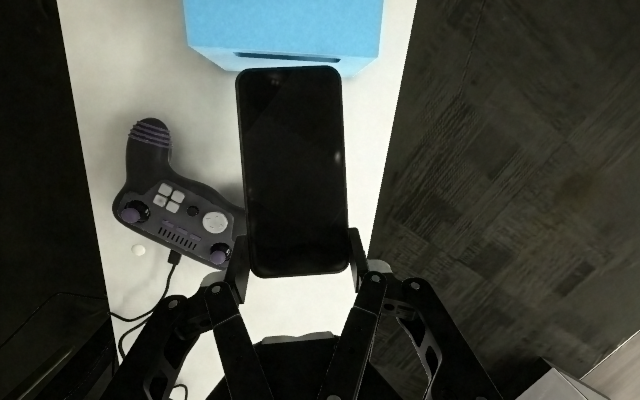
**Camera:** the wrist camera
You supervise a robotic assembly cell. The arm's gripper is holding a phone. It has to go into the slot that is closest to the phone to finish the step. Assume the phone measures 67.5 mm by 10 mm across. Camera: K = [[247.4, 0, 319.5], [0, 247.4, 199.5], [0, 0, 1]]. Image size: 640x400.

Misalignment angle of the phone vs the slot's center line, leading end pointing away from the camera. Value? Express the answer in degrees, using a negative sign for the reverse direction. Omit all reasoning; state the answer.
14
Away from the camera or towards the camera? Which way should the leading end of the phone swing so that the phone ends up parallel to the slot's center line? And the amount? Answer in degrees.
towards, 14°
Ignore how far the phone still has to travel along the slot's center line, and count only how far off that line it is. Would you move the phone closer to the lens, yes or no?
No
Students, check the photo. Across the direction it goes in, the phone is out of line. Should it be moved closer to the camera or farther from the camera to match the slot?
Farther
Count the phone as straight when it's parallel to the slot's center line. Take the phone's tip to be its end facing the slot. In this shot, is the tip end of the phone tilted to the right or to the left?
It's tilted to the left.
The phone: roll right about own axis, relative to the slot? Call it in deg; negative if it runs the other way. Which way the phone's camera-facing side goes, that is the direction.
-2
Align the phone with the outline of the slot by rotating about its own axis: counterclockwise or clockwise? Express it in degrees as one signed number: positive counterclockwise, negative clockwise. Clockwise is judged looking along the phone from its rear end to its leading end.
-2
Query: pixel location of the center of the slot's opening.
(288, 57)
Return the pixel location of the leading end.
(288, 69)
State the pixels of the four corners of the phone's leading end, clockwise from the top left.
(241, 67), (333, 63), (331, 70), (245, 74)
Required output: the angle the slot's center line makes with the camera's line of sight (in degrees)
78°
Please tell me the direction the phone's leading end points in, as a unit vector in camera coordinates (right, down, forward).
[-0.06, -1.00, -0.08]
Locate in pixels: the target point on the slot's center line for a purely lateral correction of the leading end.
(288, 72)
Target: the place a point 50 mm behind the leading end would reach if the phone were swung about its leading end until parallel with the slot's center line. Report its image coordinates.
(288, 148)
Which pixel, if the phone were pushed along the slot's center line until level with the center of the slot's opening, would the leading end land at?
(288, 53)
